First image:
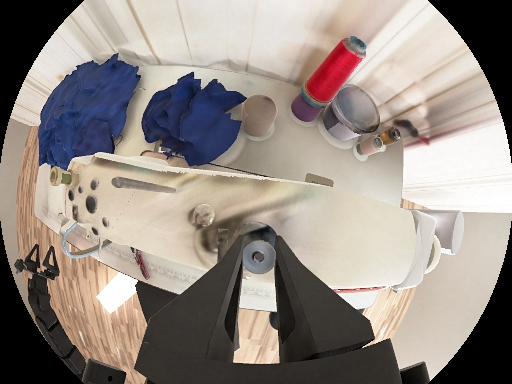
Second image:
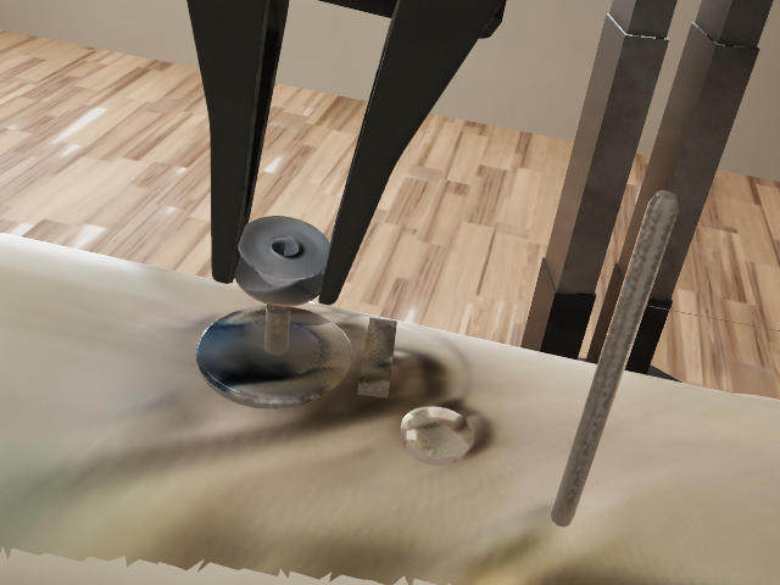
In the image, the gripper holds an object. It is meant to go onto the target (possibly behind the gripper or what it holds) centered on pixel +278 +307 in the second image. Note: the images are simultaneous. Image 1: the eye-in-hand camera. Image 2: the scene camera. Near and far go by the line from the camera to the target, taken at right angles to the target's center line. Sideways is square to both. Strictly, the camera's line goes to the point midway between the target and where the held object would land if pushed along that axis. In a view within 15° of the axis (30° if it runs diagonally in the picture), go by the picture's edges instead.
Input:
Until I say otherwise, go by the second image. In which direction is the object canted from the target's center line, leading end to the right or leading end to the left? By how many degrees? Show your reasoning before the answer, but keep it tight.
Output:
Leading end at (279, 274)
10 mm back along its center line: (286, 240)
If it were straight, that would be at (281, 236)
The difference has a component of 4.5 px to the right
At about 4.58 px/mm, that's 4.5 / 4.58 = 1.0 mm
Its tail end leans asin(1.0 / 10) = 6° that way, so its leading end points to the left
Final answer: left, 6°
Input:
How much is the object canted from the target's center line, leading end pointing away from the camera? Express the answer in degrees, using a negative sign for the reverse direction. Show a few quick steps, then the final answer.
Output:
If it were straight, the object would be seen about 57° from end-on
It's seen about 48° from end-on
Its tail end leans 57 - 48 = 9° nearer to the camera, so its leading end points further from the camera
Final answer: +9
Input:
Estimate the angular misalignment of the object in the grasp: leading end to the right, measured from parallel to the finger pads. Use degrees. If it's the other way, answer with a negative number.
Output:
0
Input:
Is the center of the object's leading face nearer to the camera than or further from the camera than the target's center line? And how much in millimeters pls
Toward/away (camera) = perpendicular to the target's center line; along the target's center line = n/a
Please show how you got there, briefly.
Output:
The second image: leading end at (279, 274), target at (278, 307)
The first image: leading end at (259, 255), target at (257, 250)
Let g be the gap along the axis, d the offset away from the second image's camera, and s the offset to the right in the second image
s ≈ 0.0 mm
In the second image it looks 7.5 mm out along the axis: 0.82 g + 0.57 d = 7.5
In the first image it looks 3.4 mm out along the axis: 0.31 g + 0.91 d - 0.27 s = 3.4
Solving: g = 8.6 mm, d = 0.8 mm
Final answer: further, 0.8 mm
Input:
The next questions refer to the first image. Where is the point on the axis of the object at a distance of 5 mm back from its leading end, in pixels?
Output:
(259, 256)
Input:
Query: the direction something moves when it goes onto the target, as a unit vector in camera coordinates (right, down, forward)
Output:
[-0.11, 0.04, 0.99]
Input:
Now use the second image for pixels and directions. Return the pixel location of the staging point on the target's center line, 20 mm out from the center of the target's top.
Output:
(282, 232)
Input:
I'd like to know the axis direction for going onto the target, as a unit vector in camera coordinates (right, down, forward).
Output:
[-0.11, 0.83, 0.55]
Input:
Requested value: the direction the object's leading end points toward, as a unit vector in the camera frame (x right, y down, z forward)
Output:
[-0.22, 0.71, 0.66]
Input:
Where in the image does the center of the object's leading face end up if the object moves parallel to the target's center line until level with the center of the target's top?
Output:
(278, 305)
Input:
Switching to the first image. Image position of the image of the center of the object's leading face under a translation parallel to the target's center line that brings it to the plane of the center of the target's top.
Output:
(257, 251)
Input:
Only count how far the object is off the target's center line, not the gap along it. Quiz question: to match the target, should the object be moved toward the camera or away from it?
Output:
Toward it
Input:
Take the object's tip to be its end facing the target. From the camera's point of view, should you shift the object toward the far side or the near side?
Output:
The near side
